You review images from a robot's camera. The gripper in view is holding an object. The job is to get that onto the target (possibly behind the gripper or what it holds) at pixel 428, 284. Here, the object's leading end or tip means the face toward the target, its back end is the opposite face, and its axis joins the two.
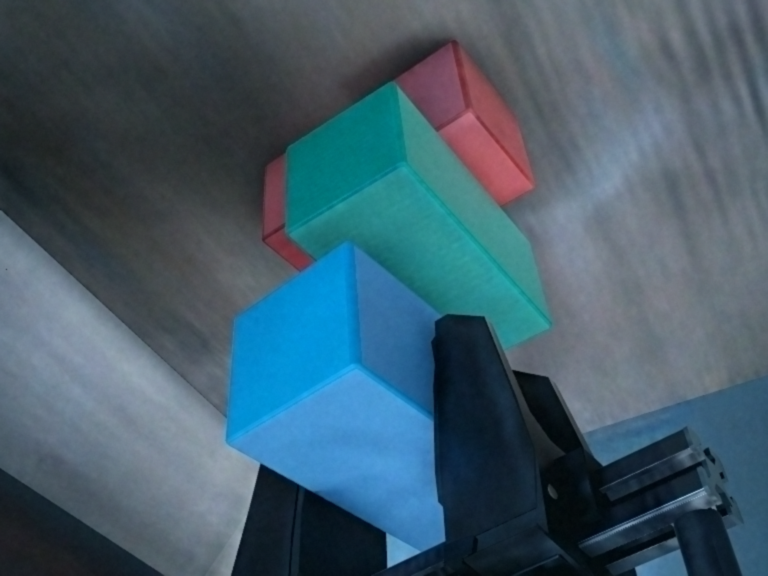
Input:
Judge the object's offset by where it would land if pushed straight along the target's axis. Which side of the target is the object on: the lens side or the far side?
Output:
the lens side
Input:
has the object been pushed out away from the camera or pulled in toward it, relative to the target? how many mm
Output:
pulled in toward the camera, 2.9 mm
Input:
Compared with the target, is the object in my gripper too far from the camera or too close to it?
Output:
It's too close to the camera.
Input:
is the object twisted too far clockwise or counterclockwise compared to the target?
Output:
counterclockwise
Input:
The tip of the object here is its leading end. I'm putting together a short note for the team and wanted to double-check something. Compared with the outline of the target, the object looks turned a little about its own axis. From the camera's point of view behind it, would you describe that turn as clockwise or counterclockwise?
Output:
Counterclockwise
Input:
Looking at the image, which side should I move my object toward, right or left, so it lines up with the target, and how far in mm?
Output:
Right, 7.7 mm
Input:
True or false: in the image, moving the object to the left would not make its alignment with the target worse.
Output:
False
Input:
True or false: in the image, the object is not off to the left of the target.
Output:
False
